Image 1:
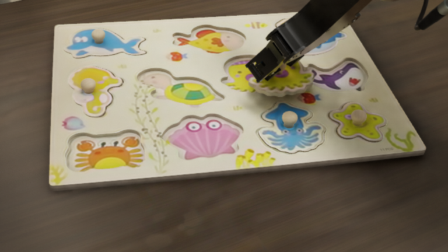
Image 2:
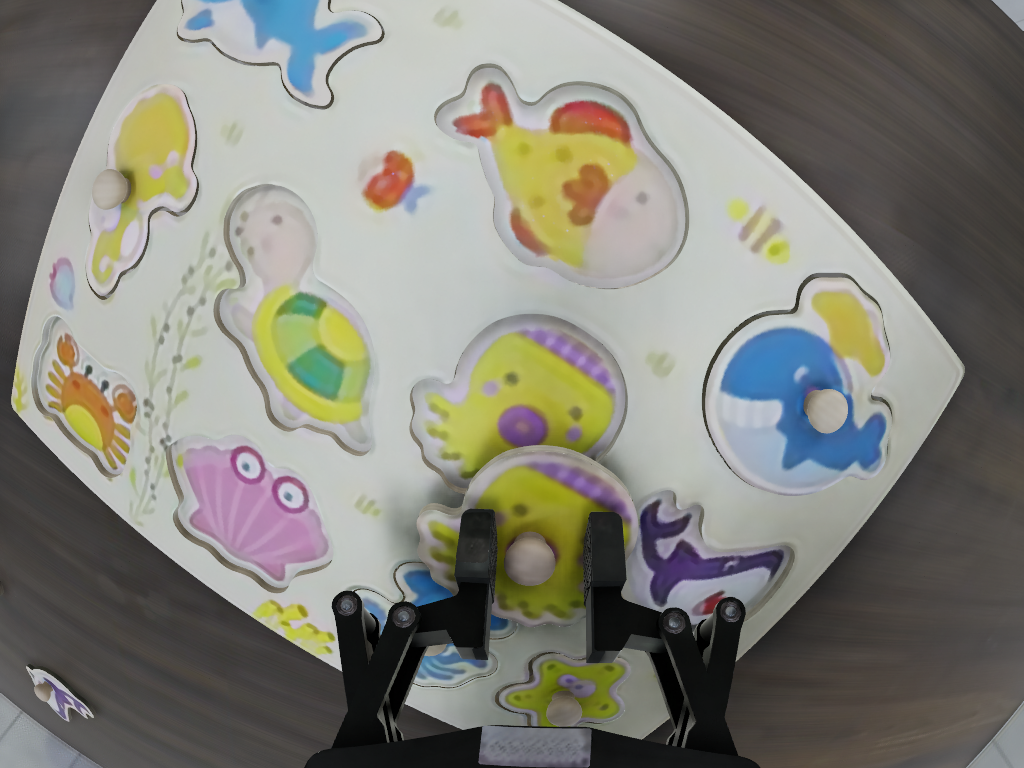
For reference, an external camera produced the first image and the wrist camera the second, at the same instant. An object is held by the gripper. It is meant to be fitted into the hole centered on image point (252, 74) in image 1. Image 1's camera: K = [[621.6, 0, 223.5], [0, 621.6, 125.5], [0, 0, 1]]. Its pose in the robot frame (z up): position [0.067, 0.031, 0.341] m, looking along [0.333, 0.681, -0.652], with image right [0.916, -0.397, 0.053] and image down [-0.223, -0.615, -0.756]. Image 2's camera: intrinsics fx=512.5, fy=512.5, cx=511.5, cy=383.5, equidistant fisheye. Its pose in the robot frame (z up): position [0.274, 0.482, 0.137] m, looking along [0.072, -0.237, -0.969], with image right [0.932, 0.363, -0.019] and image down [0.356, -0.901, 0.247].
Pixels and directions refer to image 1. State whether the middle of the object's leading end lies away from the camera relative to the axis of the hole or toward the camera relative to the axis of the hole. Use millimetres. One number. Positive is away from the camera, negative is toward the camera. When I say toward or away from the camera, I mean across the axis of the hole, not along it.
-16.7

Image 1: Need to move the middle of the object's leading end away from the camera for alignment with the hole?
Yes

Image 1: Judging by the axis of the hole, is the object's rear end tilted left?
No

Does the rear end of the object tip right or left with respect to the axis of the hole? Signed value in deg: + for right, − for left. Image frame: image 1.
+2

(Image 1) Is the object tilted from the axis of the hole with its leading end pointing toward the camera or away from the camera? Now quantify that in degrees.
Away, 3 deg

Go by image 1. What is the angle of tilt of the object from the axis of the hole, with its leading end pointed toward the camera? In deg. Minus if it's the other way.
-3
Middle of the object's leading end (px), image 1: [279, 76]
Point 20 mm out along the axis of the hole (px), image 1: [253, 56]
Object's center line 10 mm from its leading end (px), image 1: [281, 67]
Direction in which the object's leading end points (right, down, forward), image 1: [-0.07, 0.71, 0.70]
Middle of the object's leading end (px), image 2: [529, 546]
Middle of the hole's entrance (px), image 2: [521, 427]
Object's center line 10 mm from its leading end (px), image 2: [528, 568]
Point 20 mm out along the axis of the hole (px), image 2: [521, 455]
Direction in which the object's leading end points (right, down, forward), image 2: [0.05, -0.30, 0.95]
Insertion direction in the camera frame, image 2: [0.02, -0.25, 0.97]
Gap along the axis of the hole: 12.6 mm
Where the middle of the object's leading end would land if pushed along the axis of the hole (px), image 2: [528, 523]
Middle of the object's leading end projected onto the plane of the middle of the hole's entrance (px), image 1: [277, 88]
